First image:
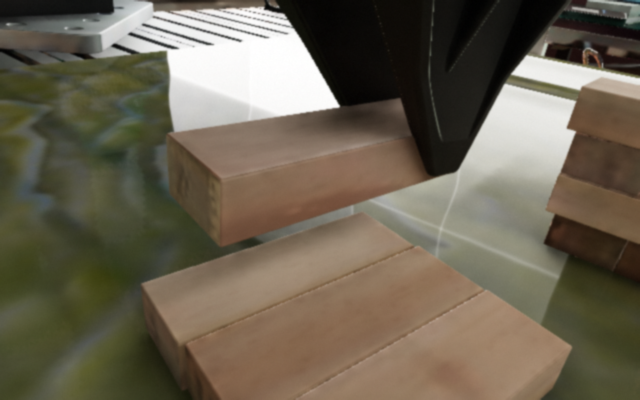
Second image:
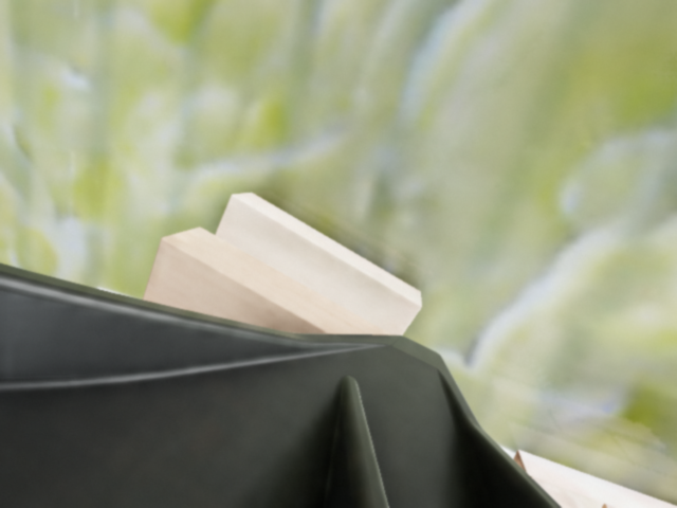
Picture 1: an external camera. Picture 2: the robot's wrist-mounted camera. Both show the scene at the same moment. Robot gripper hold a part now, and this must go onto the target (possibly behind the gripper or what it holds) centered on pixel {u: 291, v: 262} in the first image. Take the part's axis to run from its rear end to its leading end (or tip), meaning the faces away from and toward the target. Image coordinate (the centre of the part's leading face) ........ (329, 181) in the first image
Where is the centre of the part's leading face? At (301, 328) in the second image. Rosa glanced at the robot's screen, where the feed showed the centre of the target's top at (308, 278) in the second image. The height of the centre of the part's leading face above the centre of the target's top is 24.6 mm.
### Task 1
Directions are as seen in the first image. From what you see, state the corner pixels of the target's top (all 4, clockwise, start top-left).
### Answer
(138, 282), (362, 209), (416, 246), (177, 347)
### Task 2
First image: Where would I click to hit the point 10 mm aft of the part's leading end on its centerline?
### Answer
(334, 145)
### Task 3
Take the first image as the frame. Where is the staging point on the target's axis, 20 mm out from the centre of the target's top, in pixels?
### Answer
(296, 199)
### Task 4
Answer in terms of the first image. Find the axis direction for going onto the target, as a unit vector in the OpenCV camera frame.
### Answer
[-0.09, 0.87, 0.48]
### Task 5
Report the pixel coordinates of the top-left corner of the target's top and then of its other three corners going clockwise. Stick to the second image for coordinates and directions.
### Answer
(230, 192), (423, 306), (385, 362), (206, 253)
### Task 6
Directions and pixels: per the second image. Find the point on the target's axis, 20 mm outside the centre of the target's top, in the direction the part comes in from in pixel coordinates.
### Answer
(287, 298)
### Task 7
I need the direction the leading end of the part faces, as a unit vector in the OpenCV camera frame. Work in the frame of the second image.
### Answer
[0.21, -0.25, 0.94]
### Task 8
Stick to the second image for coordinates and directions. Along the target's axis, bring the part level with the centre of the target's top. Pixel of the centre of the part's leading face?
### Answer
(324, 296)
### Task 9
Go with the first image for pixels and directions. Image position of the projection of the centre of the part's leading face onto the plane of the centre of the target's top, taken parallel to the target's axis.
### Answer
(320, 259)
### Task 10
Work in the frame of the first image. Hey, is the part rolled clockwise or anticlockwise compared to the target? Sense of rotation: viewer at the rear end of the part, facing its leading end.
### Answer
Anticlockwise
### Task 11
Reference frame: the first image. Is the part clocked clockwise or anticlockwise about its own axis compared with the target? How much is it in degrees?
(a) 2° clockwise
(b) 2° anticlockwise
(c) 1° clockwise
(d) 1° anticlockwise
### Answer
b
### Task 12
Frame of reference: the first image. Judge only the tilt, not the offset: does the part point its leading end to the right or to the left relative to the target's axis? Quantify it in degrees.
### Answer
Left, 1°
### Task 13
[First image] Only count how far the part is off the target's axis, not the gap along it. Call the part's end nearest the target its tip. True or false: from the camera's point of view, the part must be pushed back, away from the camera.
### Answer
False
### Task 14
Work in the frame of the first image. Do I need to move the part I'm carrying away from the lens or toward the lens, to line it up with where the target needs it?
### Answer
I need to move it toward the lens.
